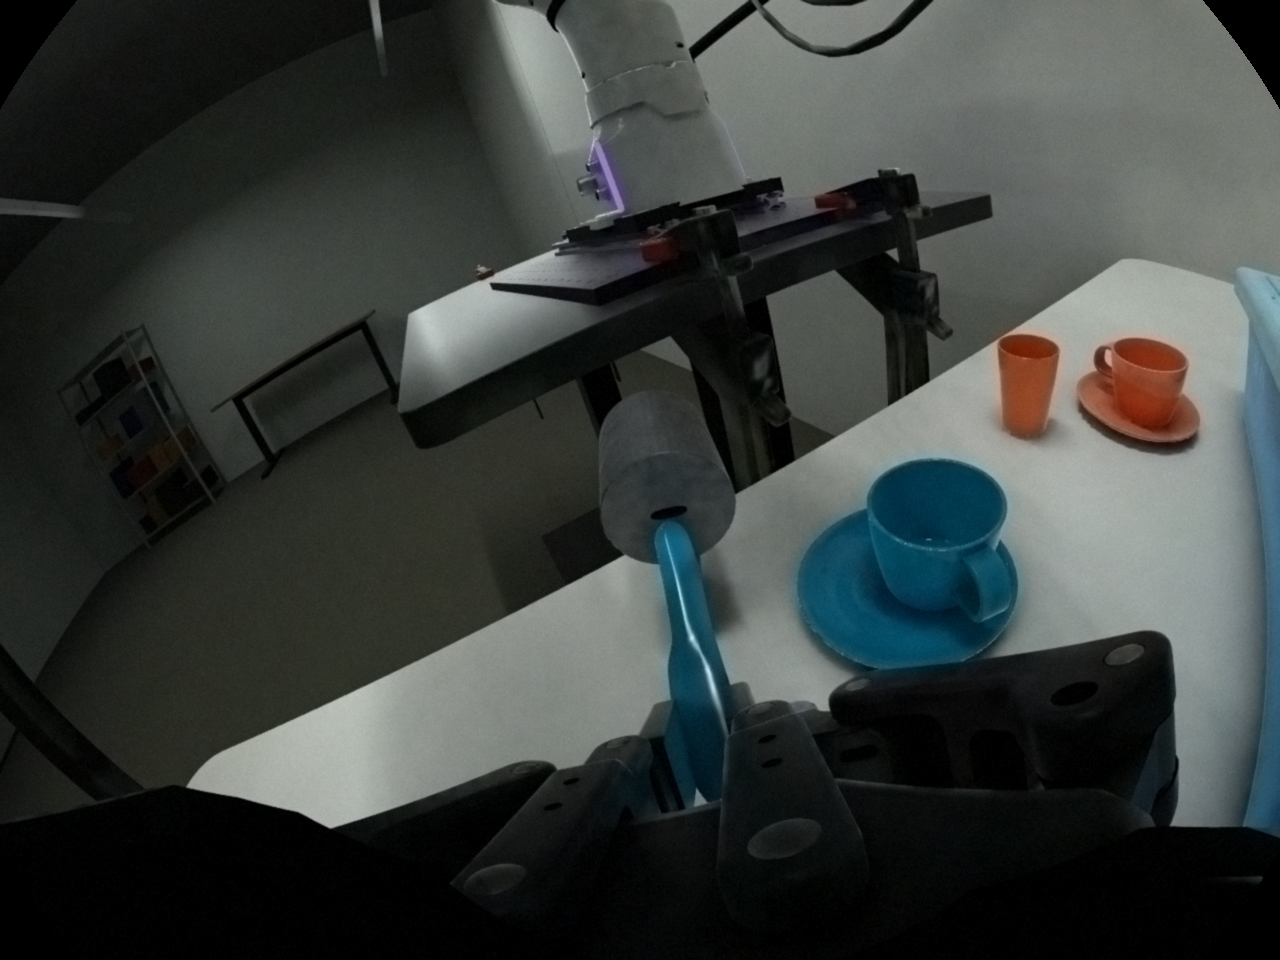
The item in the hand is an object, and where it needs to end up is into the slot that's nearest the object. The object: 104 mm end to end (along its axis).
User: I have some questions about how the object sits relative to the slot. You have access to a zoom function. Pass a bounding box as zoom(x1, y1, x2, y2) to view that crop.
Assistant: zoom(600, 480, 770, 650)
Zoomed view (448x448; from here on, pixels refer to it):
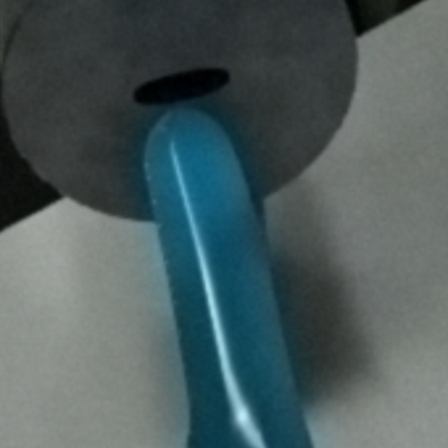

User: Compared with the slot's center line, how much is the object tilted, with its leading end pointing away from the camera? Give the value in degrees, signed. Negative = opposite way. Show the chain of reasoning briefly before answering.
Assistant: If it were straight, the object would be seen about 37° from end-on
It's seen about 48° from end-on
Its rear end leans 48 - 37 = 11° away from the camera, so its leading end points towards the camera
Final answer: -11

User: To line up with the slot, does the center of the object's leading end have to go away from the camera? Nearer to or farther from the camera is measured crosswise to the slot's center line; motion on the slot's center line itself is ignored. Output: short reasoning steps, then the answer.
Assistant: Leading end at [178, 112], slot at [181, 86]
Gap along the axis ≈ 2.8 mm
Pushed straight in, it lands at [175, 100]
Its miss has a component of 11.8 px away from the camera
Scale that way ≈ 6.13 px/mm
Offset = 11.8 / 6.13 = 1.9 mm
Final answer: no

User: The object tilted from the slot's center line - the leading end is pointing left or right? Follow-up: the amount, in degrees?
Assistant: left, 1°
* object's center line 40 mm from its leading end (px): [236, 371]
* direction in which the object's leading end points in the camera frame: [-0.13, -0.67, 0.73]
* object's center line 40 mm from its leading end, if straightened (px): [221, 328]
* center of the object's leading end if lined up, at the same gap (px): [184, 99]
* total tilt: 12°
